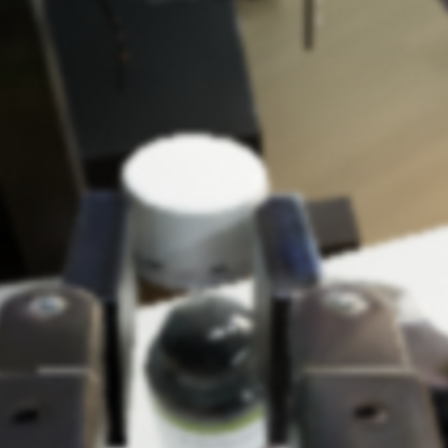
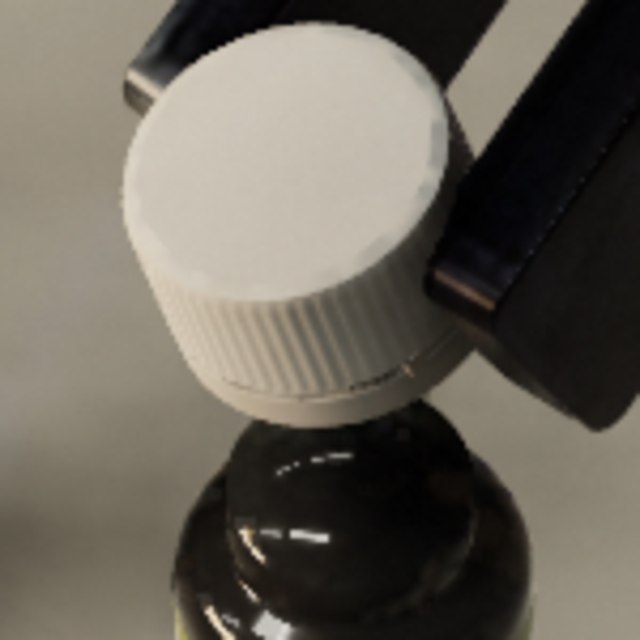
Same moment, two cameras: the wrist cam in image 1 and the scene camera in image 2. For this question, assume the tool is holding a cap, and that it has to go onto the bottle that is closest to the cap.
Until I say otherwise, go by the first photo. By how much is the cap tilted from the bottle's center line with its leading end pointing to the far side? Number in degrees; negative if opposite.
-11

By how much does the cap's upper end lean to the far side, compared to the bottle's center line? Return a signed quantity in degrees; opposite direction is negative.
+11

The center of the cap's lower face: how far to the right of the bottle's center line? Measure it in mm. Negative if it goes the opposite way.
0

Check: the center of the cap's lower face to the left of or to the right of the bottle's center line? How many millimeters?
0 mm
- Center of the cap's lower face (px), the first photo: (193, 247)
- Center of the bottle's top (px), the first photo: (207, 331)
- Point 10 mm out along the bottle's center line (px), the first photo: (202, 293)
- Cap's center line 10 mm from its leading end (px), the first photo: (194, 192)
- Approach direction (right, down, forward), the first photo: [0.11, 0.65, 0.75]
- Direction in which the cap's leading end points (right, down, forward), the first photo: [0.00, 0.79, 0.61]
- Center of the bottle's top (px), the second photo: (349, 479)
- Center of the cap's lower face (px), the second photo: (340, 283)
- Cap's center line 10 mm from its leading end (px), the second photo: (300, 193)
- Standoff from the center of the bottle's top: 21 mm
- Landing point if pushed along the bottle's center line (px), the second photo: (349, 484)
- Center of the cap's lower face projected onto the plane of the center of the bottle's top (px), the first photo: (205, 329)
